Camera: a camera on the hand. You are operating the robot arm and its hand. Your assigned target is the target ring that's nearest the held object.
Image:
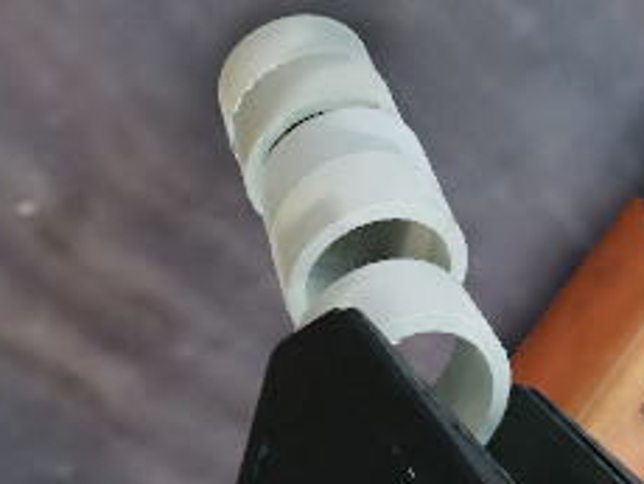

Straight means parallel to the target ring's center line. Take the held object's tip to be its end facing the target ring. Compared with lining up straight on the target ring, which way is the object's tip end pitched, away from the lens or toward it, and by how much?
Away from the lens, 7.3°
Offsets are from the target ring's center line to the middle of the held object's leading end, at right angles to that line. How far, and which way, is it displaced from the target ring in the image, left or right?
2 mm left
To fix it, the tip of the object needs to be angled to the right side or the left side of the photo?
It needs to be angled to the right side.
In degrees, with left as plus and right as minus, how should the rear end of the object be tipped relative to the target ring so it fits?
+5.7°
